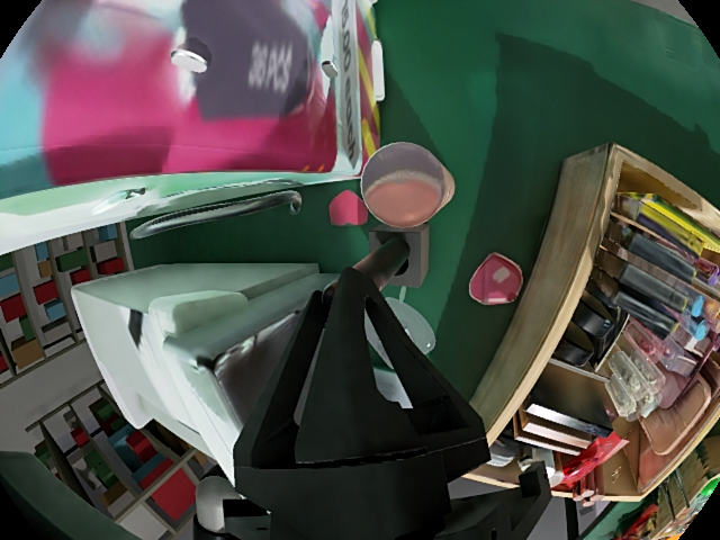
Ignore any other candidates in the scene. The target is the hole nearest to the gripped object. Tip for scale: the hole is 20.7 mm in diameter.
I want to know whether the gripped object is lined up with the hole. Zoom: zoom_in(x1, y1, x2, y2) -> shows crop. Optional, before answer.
zoom_in(330, 170, 450, 290)
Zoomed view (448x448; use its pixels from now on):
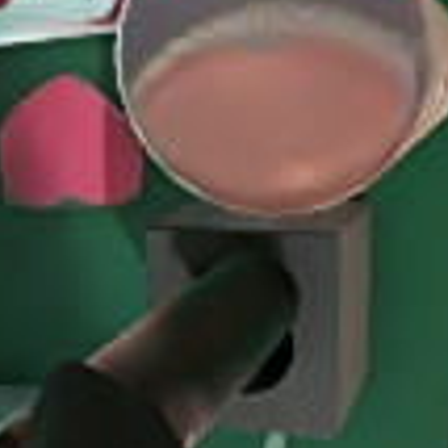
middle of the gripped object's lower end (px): (254, 298)
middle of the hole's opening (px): (242, 344)
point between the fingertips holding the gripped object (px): (41, 425)
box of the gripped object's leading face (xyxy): [208, 251, 300, 344]
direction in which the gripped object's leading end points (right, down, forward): [0.35, -0.28, 0.89]
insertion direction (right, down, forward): [0.35, -0.29, 0.89]
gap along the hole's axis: 1 mm
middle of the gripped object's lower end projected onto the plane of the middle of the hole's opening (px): (255, 297)
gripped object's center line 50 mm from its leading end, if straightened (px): (177, 371)
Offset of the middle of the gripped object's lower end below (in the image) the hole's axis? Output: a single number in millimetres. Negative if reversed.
-10
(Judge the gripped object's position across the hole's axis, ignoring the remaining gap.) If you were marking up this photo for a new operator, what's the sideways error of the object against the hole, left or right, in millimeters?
Right, 2 mm
